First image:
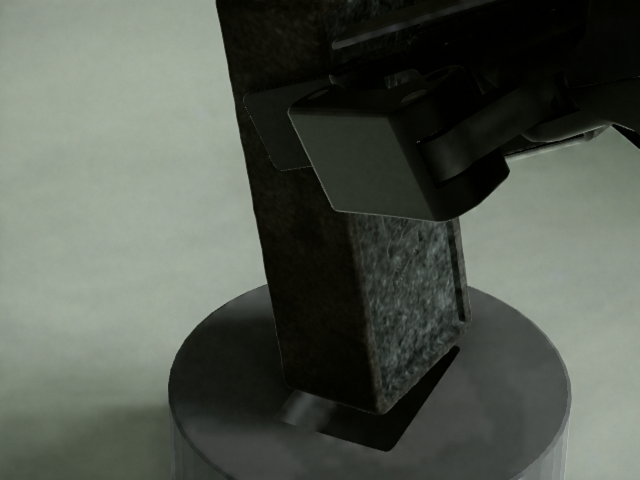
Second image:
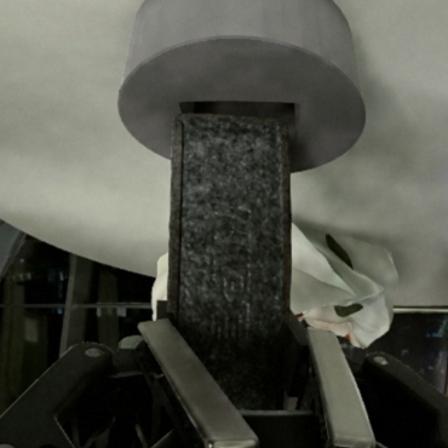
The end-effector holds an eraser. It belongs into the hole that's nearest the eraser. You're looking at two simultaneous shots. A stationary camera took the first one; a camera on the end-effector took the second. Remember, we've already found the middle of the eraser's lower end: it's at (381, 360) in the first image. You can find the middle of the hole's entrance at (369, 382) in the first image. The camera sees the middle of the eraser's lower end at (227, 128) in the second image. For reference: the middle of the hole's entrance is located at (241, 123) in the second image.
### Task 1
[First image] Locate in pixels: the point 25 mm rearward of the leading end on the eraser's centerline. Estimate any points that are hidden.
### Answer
(370, 286)
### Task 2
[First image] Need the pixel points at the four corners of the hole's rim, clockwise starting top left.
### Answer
(351, 316), (462, 347), (389, 453), (272, 418)
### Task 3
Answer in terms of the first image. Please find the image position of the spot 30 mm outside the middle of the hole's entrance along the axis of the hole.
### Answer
(371, 294)
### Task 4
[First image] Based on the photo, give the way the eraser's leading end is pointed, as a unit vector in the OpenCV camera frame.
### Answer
[0.14, 0.83, 0.54]
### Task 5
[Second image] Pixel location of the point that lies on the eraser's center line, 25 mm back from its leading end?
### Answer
(227, 180)
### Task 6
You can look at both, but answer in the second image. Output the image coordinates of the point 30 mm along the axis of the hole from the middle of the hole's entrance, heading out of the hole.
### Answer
(239, 181)
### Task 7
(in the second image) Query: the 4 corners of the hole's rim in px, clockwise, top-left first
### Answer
(177, 101), (301, 103), (296, 145), (191, 142)
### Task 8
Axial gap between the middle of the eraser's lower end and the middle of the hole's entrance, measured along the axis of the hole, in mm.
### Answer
3.7 mm
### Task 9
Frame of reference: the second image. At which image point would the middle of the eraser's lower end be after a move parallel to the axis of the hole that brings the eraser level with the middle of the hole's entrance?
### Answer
(227, 122)
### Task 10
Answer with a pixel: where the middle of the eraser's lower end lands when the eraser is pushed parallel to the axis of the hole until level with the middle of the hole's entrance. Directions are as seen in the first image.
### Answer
(381, 370)
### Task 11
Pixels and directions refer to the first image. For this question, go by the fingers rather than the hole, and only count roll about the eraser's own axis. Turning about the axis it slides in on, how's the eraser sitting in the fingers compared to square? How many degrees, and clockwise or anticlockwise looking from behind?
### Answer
4.8 degrees anticlockwise
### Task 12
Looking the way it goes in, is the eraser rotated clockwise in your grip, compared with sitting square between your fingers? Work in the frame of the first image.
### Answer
No
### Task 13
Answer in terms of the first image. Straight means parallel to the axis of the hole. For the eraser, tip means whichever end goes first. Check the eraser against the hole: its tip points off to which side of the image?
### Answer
Right
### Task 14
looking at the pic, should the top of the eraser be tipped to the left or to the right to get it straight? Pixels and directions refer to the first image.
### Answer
right
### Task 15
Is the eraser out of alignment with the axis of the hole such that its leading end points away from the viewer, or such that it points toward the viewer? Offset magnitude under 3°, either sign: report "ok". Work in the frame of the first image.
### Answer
ok
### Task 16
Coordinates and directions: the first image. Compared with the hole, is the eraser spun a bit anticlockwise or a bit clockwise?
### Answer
clockwise
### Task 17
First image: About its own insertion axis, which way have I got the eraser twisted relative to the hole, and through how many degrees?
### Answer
Clockwise, through 10.5 degrees.
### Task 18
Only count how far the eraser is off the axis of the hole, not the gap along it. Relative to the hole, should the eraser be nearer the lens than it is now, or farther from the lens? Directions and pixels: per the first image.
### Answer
Nearer
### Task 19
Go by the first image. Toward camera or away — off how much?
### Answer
5.3 mm away from the camera.
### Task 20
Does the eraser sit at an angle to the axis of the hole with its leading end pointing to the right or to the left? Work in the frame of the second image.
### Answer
Left
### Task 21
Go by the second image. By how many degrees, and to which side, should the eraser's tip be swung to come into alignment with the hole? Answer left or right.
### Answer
3.0 degrees, right
